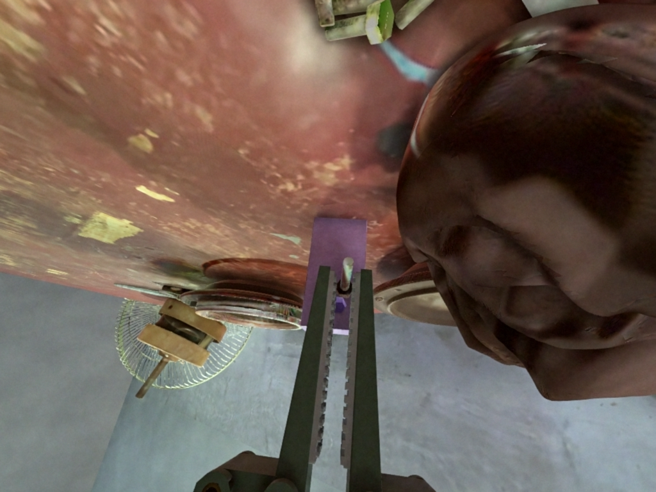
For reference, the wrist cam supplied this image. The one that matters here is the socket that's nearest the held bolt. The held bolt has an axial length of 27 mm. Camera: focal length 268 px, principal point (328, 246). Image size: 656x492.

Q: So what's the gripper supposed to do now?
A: Tilt the held bolt's tail end 2.6° left and 10.5° down in the image, pivoting on its leading end. Move the held bolt 4.0 mm left and 1.5 mm down in the image. Then slide it straight in.
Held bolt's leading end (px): (344, 290)
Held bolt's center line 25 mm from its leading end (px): (346, 263)
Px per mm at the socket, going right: 1.8
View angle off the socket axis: 11.8°
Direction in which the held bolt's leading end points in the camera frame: [0.01, 0.57, 0.82]
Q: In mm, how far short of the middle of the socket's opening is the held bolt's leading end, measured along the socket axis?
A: Unclear from nearly end-on: about 13 to 29 mm. A side view would settle it.
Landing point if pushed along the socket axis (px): (344, 301)
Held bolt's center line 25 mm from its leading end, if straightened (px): (343, 274)
